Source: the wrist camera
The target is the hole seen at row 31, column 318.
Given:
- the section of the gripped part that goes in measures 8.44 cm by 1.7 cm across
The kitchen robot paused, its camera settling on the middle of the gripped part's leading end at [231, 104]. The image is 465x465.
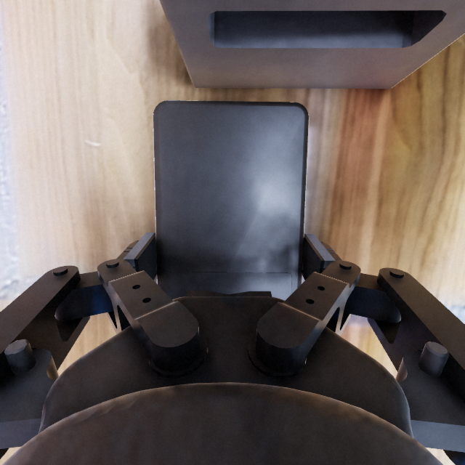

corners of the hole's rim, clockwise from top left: [205, 11], [453, 10], [411, 48], [211, 48]
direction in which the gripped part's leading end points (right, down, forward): [0.01, -0.99, -0.11]
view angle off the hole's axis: 59°
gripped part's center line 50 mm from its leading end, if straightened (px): [230, 195]
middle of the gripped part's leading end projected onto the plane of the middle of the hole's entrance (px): [231, 74]
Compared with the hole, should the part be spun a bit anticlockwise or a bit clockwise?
anticlockwise
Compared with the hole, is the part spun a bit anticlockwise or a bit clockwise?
clockwise
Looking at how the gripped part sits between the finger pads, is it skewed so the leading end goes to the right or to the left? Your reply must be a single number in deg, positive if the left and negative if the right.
0
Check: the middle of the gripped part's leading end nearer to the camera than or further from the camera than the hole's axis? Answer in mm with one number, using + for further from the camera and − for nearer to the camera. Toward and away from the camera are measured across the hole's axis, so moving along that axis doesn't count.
29.7
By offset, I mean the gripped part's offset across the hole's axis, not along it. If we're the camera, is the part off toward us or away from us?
away from us
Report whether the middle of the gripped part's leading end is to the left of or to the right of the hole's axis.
left
